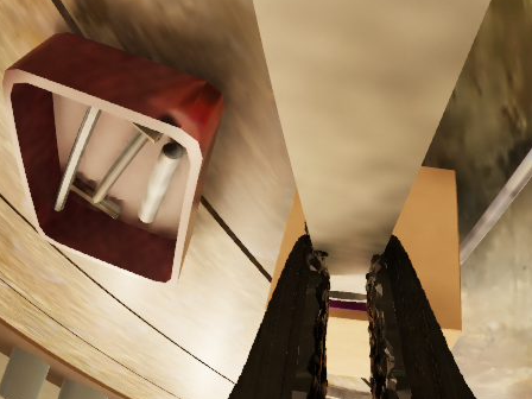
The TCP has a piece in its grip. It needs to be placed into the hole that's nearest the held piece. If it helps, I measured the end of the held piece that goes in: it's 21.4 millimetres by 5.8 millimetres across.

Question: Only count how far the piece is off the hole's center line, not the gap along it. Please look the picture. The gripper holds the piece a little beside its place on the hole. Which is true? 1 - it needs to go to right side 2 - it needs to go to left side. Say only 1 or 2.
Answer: 1
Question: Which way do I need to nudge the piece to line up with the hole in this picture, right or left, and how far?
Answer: Right, 6 mm
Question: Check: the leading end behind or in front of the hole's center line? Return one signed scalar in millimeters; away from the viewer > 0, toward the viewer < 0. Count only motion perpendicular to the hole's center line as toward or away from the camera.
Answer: 0
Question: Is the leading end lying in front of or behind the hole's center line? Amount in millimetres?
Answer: 0 mm
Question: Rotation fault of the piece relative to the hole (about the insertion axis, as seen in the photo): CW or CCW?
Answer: CCW
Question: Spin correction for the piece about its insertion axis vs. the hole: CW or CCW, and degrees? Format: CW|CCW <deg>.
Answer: CW 2
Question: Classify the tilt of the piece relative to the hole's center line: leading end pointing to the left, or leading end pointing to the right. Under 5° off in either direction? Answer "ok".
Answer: ok
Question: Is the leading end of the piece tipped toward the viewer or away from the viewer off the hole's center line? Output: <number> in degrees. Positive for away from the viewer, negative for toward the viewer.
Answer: 22
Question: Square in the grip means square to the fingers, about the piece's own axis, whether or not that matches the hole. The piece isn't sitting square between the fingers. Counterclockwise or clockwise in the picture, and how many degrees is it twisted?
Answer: Clockwise, 6°
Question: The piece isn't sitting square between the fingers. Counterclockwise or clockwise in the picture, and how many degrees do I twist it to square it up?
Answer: Counterclockwise, 6°
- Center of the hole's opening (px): (367, 299)
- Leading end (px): (345, 290)
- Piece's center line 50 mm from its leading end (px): (349, 247)
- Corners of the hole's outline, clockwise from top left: (328, 282), (408, 291), (407, 315), (324, 306)
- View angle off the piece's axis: 8°
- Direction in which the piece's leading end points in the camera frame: [-0.08, 0.27, 0.96]
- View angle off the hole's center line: 29°
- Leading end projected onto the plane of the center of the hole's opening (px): (345, 298)
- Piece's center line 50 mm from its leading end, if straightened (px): (351, 155)
